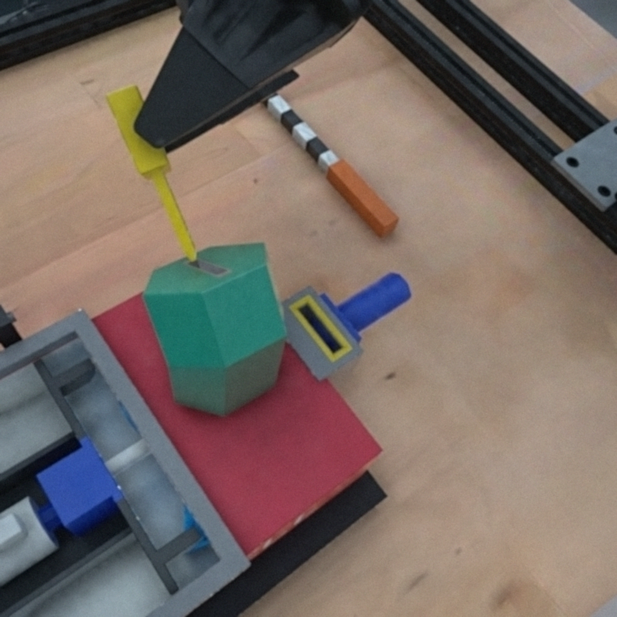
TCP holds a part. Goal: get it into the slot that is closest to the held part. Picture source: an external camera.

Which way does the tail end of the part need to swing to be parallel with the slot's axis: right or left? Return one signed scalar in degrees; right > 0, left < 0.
+5

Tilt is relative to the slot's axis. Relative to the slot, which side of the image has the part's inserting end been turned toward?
Right

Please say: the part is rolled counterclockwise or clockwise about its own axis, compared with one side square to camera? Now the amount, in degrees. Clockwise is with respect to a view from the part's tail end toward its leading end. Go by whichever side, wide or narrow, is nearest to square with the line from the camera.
1 degree clockwise

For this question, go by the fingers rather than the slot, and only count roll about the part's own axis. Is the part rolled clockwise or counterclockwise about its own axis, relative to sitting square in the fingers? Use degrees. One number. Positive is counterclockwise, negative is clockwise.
-10

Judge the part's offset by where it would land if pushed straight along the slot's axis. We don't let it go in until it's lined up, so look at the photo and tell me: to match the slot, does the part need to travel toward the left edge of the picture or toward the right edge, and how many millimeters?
Toward the right edge, 3.3 mm

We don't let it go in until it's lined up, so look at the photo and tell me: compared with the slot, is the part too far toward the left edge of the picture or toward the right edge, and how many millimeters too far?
Toward the left edge, 3.3 mm

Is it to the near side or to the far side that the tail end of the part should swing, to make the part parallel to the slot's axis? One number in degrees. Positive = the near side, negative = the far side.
+13

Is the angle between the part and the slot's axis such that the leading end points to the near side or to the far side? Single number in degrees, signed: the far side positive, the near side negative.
-13

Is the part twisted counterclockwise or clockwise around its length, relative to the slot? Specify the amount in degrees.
21 degrees clockwise
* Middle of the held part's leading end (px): (194, 258)
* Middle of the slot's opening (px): (206, 266)
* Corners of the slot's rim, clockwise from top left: (186, 263), (196, 259), (228, 270), (216, 275)
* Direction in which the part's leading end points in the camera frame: [0.36, 0.91, 0.19]
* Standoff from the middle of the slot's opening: 4.3 mm
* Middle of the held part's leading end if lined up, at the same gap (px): (202, 256)
